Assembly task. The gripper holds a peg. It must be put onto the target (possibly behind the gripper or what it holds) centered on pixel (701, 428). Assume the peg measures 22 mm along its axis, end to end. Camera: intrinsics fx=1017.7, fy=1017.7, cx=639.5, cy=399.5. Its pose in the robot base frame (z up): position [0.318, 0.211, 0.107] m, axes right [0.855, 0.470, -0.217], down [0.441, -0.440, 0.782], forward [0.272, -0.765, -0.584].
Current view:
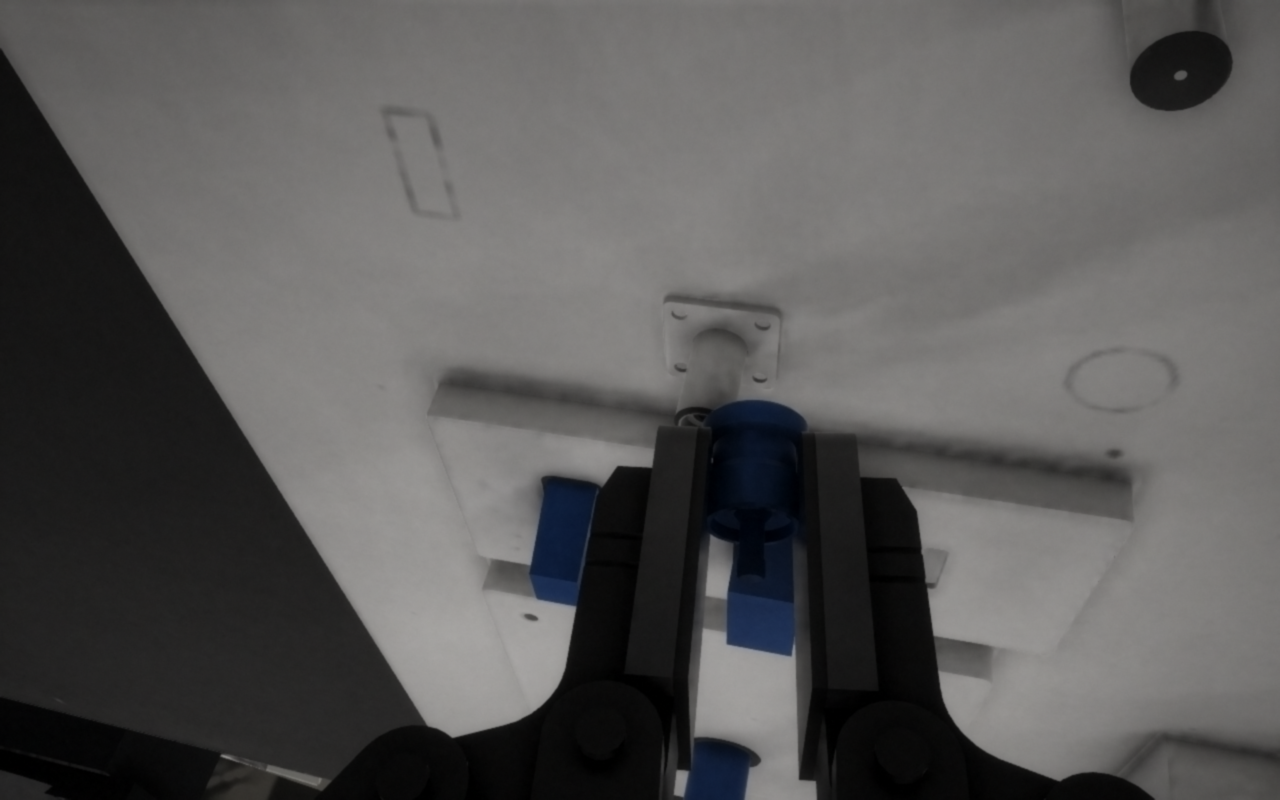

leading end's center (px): [755, 425]
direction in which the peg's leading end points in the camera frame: [0.08, -0.86, 0.51]
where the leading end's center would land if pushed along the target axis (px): [757, 413]
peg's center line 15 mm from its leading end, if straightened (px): [737, 518]
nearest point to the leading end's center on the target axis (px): [699, 439]
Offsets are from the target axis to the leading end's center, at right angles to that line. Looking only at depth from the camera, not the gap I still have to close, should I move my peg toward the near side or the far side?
Toward the far side.
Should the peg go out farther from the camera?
Yes
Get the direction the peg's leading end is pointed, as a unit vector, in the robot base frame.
[-0.17, 0.02, -0.99]
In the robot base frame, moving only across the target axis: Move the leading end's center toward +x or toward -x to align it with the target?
-x
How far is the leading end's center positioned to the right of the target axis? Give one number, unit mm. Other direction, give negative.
7
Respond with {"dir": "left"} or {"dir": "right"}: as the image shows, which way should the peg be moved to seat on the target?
{"dir": "left"}
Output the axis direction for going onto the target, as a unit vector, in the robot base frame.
[0.00, 0.00, -1.00]
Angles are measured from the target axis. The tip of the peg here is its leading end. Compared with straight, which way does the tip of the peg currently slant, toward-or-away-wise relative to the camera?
Toward the camera
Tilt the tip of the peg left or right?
Right
